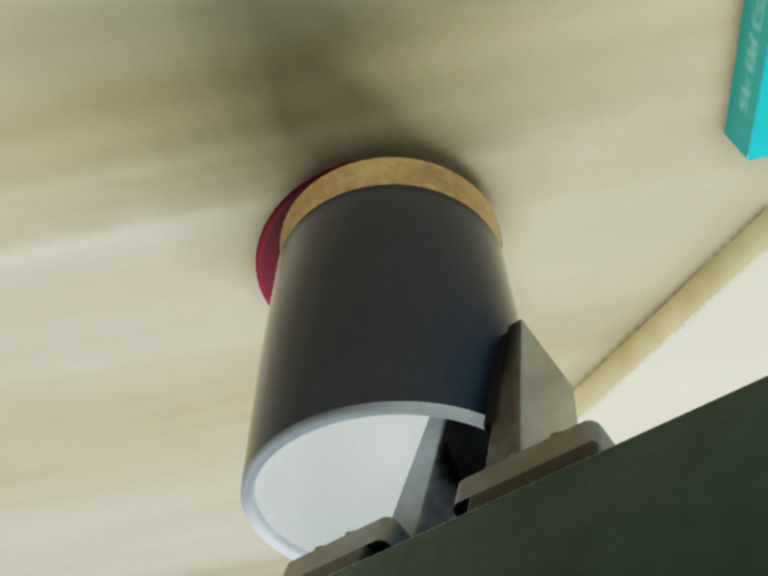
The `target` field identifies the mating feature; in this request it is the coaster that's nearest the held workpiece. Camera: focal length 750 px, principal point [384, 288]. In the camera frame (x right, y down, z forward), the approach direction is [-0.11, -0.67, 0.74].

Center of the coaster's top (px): [380, 266]
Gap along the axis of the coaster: 5.8 mm

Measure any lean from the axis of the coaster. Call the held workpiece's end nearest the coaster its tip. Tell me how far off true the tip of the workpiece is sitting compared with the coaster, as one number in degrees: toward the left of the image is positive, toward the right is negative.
-6°

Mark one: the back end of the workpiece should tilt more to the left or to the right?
right
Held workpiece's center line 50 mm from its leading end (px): [393, 355]
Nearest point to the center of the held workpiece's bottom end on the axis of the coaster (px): [382, 277]
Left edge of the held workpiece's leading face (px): [282, 262]
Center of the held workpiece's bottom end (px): [390, 250]
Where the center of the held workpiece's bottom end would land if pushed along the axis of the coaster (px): [388, 240]

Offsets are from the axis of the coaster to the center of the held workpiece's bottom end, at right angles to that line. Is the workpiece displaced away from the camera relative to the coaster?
No

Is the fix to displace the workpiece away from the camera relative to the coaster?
Yes

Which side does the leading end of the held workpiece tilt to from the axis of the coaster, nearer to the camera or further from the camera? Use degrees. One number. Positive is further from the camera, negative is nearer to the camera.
1
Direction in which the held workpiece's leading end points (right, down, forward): [-0.01, -0.67, 0.75]
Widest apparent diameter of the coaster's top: 248 px
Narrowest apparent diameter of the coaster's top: 188 px
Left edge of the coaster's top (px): [258, 288]
